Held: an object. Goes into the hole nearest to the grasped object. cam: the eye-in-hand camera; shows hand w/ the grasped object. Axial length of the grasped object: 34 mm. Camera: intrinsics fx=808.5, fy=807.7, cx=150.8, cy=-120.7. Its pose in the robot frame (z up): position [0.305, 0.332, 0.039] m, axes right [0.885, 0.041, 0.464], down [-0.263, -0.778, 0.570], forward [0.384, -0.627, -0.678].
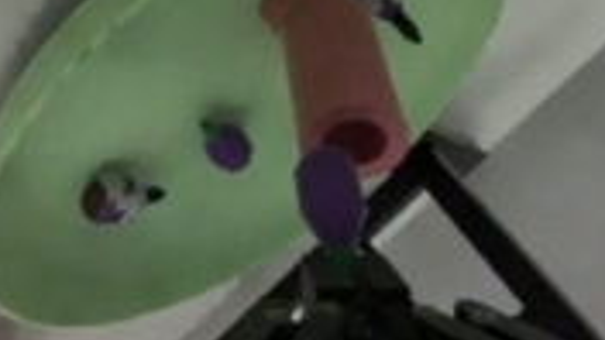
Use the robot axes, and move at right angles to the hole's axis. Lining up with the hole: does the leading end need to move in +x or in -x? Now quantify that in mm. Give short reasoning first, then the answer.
Move right ≈ 8.6 mm, along [0.85, 0.30, 0.43]
Move away from the camera ≈ 9.4 mm, along [0.19, -0.94, 0.28]
x: 8.6 × 0.85 + 9.4 × 0.19 = 9.1 mm
Final answer: +x, 9.1 mm
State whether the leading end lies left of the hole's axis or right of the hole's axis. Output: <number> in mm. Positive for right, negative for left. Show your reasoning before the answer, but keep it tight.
Leading end at [322, 158], hole at [354, 143]
Gap along the axis ≈ 11.2 mm
Pushed straight in, it lands at [315, 124]
Its miss has a component of 33.7 px left
Scale that way ≈ 3.93 px/mm
Offset = 33.7 / 3.93 = 8.6 mm
Final answer: -8.6
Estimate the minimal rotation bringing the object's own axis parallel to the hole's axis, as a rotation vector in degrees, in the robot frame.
[-6, -2, -3]
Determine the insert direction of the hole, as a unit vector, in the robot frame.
[0.49, -0.16, -0.86]
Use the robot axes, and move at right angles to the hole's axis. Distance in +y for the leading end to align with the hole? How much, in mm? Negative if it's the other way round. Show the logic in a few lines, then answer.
Move right ≈ 8.6 mm, along [0.85, 0.30, 0.43]
Move away from the camera ≈ 9.4 mm, along [0.19, -0.94, 0.28]
y: 8.6 × 0.3 + 9.4 × -0.94 = -6.3 mm
Final answer: -6.3
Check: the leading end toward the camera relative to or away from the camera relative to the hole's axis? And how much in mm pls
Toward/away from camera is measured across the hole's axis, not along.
Toward, 9.4 mm
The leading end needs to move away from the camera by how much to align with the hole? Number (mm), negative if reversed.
9.4
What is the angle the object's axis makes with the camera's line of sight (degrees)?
56 degrees
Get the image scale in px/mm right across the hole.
3.9
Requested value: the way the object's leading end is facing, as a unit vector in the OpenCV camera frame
[-0.01, -0.60, 0.80]
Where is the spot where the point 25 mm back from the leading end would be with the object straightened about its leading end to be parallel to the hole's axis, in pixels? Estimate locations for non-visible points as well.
[340, 250]
